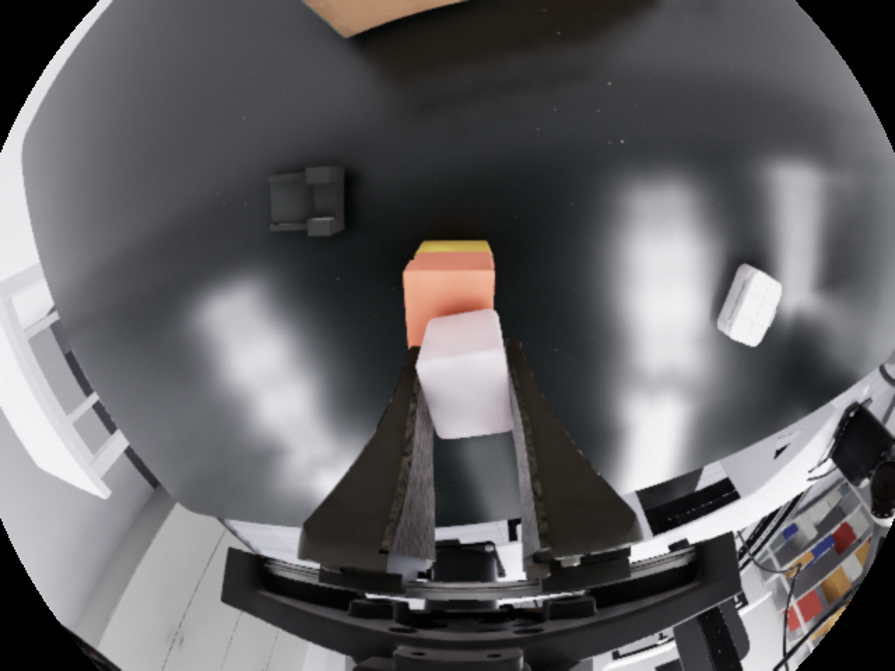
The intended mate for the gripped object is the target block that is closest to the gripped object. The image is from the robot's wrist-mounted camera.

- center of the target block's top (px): [449, 314]
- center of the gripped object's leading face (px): [469, 350]
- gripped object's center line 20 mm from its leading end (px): [468, 379]
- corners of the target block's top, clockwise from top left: [401, 270], [495, 269], [491, 355], [408, 355]
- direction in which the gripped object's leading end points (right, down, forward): [0.07, -0.45, 0.89]
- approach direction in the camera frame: [0.04, -0.45, 0.89]
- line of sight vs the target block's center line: 23 degrees
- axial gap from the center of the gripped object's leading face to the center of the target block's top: 2.7 mm
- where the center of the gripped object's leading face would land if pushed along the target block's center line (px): [468, 347]
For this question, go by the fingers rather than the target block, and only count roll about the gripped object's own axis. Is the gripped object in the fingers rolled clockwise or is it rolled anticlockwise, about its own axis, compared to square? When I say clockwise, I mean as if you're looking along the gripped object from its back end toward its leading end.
anticlockwise
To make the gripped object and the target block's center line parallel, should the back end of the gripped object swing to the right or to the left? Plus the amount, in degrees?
1 degree right
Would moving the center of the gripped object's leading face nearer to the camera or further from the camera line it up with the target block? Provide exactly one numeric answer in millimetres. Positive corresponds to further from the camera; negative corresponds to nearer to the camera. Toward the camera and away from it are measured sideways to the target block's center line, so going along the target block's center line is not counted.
-13.6
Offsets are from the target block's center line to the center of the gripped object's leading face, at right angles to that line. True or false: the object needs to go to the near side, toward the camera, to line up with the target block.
True
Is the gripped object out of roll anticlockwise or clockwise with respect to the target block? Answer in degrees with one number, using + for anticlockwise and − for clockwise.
+11
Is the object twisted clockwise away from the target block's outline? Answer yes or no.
No
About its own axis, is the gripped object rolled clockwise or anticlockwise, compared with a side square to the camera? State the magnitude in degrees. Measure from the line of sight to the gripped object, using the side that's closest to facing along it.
11 degrees anticlockwise
